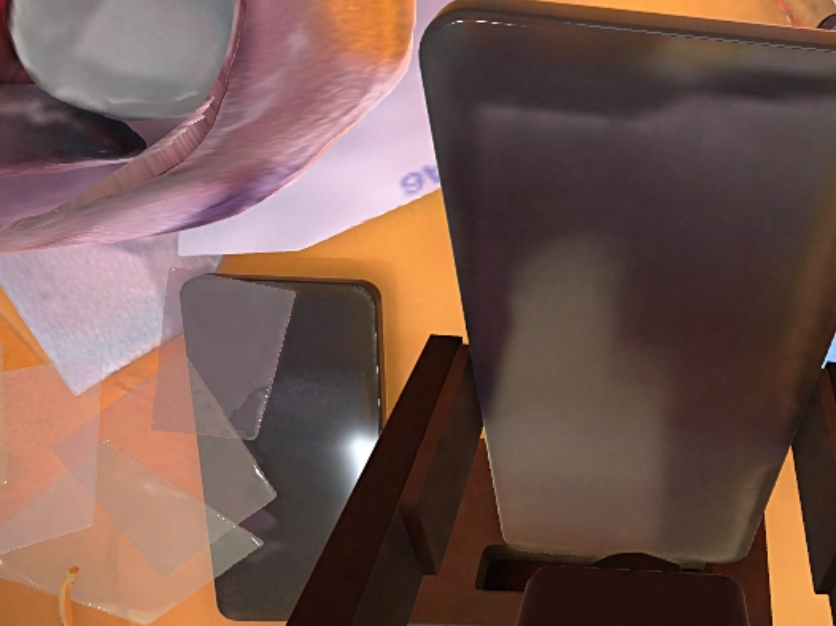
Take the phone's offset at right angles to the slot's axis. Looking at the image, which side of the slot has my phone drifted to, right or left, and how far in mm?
Right, 8.9 mm

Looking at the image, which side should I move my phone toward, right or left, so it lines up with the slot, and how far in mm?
Left, 8.9 mm

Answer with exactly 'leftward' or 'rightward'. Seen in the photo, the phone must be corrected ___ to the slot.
leftward

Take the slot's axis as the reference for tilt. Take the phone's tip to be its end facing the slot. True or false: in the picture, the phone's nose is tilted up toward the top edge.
False

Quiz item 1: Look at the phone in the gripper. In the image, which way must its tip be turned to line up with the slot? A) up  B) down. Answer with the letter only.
A

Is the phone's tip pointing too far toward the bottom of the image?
Yes

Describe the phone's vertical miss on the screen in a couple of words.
Too far up

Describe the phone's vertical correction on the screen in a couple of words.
Move it down

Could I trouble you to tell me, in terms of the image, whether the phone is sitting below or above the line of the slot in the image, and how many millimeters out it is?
Above, 1.5 mm
